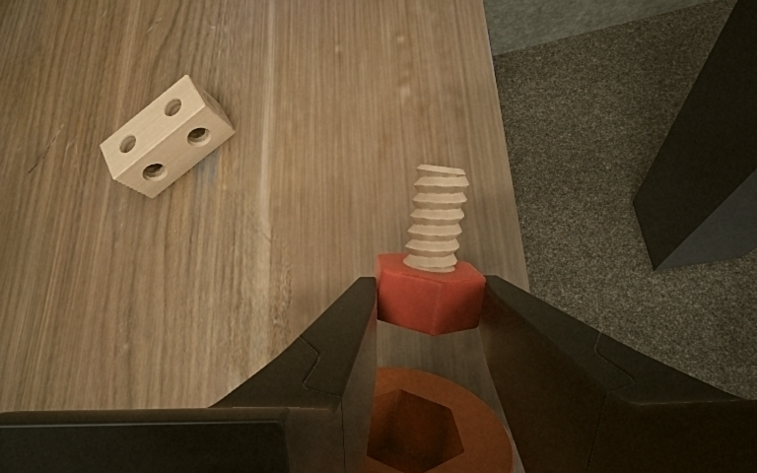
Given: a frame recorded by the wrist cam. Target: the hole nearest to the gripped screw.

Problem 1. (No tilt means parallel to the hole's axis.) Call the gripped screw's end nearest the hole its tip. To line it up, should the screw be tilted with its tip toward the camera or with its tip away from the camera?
Tilt it 6° with its tip away from the camera.
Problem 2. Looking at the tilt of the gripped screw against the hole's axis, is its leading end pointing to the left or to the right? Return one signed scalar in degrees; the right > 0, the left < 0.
0
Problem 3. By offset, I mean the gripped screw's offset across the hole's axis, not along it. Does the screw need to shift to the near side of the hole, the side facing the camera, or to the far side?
far
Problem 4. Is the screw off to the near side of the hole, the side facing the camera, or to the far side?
near
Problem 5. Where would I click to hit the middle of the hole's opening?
(405, 427)
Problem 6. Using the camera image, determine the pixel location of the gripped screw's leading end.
(422, 313)
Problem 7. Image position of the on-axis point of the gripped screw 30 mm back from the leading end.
(440, 189)
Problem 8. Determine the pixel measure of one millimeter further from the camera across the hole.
2.6
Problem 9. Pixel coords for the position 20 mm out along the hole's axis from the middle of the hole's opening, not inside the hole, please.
(415, 362)
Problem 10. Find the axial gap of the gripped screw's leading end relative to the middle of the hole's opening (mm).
35 mm
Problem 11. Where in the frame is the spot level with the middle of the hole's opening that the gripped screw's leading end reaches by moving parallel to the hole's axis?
(404, 431)
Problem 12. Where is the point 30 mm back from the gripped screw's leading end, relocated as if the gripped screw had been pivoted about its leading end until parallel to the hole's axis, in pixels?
(440, 191)
